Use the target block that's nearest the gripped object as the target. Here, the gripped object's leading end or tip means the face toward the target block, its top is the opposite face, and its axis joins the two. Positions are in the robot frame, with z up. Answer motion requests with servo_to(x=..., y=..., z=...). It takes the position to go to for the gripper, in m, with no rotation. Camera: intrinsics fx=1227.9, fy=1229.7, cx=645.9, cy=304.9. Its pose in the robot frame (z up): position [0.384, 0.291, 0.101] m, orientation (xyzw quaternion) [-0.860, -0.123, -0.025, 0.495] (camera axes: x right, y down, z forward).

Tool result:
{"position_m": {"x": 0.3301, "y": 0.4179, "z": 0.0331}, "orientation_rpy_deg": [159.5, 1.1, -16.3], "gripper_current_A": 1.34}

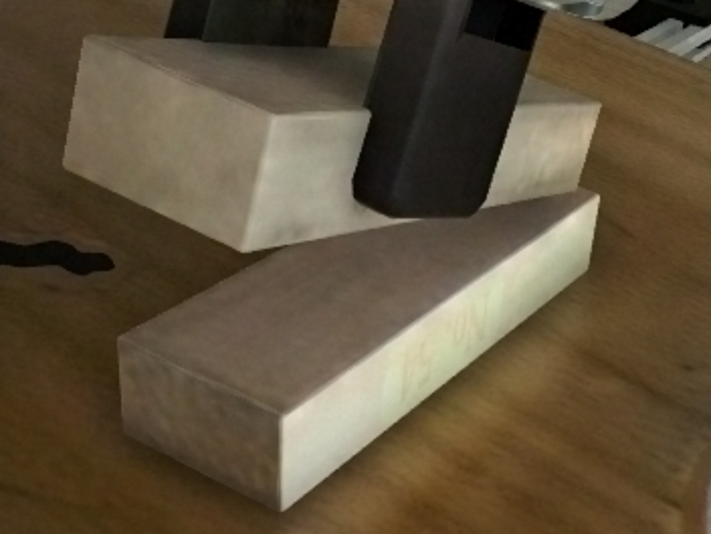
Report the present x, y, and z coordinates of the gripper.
{"x": 0.3301, "y": 0.4179, "z": 0.0331}
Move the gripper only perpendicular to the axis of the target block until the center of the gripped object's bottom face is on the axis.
servo_to(x=0.3326, y=0.4238, z=0.0331)
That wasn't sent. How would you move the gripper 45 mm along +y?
servo_to(x=0.3301, y=0.4629, z=0.0331)
